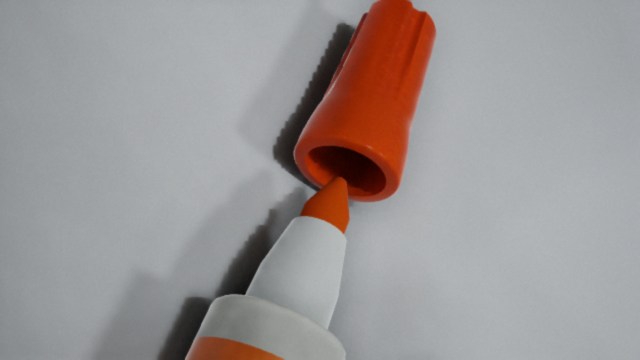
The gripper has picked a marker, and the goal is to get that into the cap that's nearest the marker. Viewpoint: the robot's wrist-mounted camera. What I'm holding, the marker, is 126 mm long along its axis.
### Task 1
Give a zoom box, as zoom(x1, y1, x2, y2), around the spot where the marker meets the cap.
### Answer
zoom(230, 0, 590, 360)
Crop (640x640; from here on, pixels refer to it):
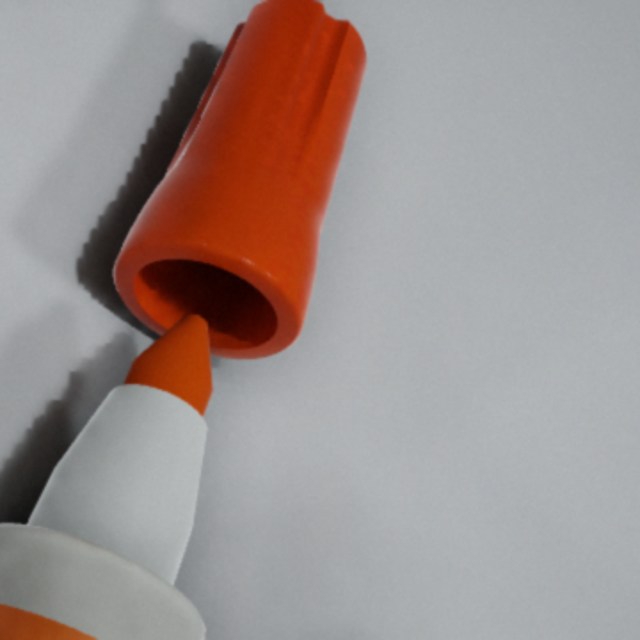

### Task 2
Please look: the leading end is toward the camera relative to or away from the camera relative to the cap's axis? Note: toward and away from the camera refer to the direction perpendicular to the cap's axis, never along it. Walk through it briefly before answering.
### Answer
Leading end at (198, 315), cap at (204, 305)
Gap along the axis ≈ 1.9 mm
Pushed straight in, it lands at (206, 293)
Its miss has a component of 11.8 px toward the camera
Scale that way ≈ 7.1 px/mm
Offset = 11.8 / 7.1 = 1.7 mm
=> toward

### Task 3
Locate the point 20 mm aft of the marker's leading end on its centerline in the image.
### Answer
(97, 561)

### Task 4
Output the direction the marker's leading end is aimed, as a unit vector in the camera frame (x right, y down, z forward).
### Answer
[0.34, -0.80, 0.50]
